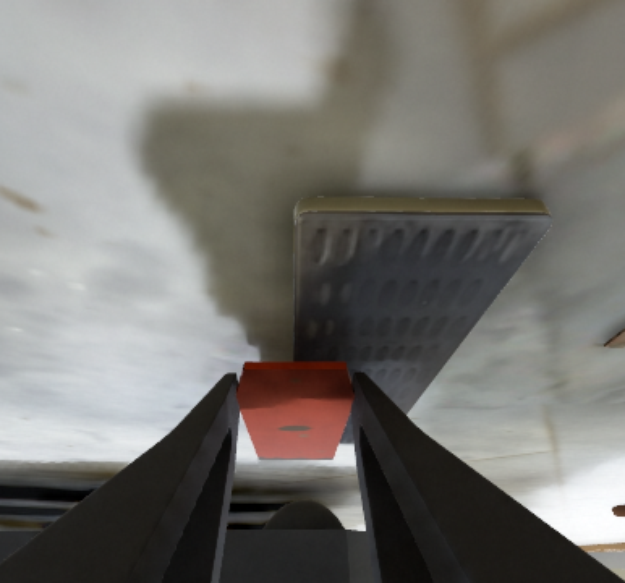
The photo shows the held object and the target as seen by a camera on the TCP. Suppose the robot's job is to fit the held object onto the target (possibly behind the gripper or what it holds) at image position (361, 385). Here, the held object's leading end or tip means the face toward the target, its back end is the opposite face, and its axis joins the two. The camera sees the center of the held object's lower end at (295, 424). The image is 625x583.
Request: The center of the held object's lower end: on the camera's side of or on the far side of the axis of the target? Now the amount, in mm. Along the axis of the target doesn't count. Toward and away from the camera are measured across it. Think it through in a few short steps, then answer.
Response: Leading end at (295, 424), target at (361, 385)
Gap along the axis ≈ 12.3 mm
Pushed straight on, it lands at (295, 390)
Its miss has a component of 2.3 px away from the camera
Scale that way ≈ 1.02 px/mm
Offset = 2.3 / 1.02 = 2.3 mm
=> 2.3 mm to the far side

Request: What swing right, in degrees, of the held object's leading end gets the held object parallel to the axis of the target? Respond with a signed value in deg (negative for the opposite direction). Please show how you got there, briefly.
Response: Leading end at (295, 424)
10 mm back along its center line: (295, 454)
If it were straight, that would be at (295, 454)
The difference has a component of 0.3 px left
At about 2.94 px/mm, that's 0.3 / 2.94 = 0.1 mm
Its back end leans asin(0.1 / 10) = 1° that way, so its leading end points right
=> -1

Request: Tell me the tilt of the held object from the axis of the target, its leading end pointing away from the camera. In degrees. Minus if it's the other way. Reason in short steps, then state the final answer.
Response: Leading end at (295, 424)
10 mm back along its center line: (295, 454)
If it were straight, that would be at (295, 454)
The difference has a component of 0.1 px away from the camera
At about 0.75 px/mm, that's 0.1 / 0.75 = 0.1 mm
Its back end leans asin(0.1 / 10) = 1° that way, so its leading end points towards the camera
=> -1
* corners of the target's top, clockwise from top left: (292, 212), (563, 214), (385, 444), (291, 444)
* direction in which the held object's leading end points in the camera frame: [0.00, -0.82, 0.58]
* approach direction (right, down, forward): [-0.01, -0.81, 0.59]
